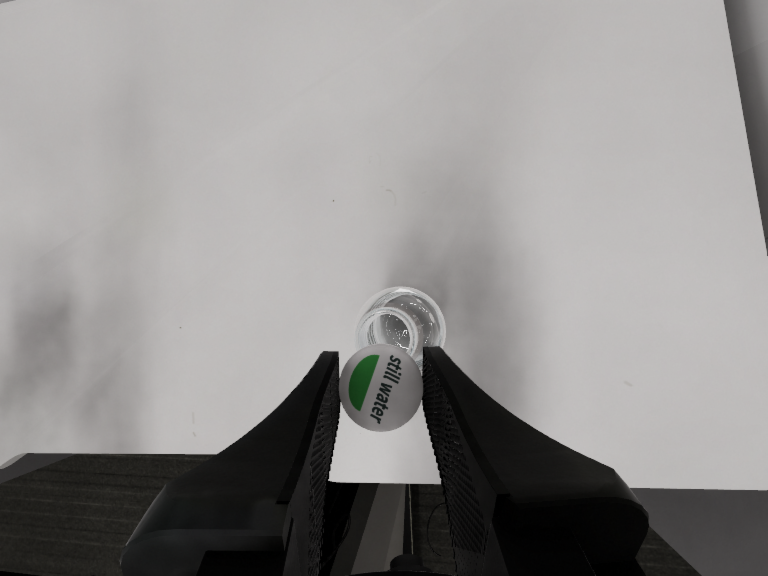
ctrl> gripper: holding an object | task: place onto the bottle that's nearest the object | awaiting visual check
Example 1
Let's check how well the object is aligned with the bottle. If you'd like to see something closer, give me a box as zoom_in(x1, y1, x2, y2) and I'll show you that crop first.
zoom_in(230, 240, 510, 520)
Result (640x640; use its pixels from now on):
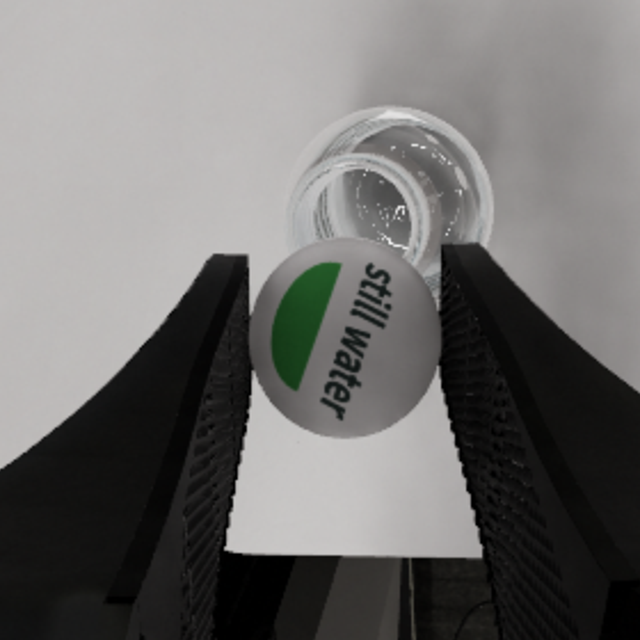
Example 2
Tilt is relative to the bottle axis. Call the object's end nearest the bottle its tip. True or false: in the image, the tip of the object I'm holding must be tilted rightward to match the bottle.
True
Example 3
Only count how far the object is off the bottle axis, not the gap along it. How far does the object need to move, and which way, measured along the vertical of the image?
17.0 mm toward the top
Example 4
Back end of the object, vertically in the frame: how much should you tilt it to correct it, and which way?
5.4°, down
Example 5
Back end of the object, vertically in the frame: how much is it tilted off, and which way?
5.4°, up
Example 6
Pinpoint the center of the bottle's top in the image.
(352, 226)
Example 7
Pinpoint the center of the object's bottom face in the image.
(345, 327)
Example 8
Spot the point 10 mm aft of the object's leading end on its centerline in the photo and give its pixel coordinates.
(345, 334)
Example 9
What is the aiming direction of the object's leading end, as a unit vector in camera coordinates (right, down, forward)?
[-0.01, 0.18, 0.98]
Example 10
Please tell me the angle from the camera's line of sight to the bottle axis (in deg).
8.9°
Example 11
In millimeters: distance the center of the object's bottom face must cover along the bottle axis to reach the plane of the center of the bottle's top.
Unclear when looking along the axis: probably 3 to 18 mm. A side view would settle it.
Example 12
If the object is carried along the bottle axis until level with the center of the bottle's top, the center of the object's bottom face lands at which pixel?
(350, 320)
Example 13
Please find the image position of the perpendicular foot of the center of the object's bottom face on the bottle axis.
(346, 228)
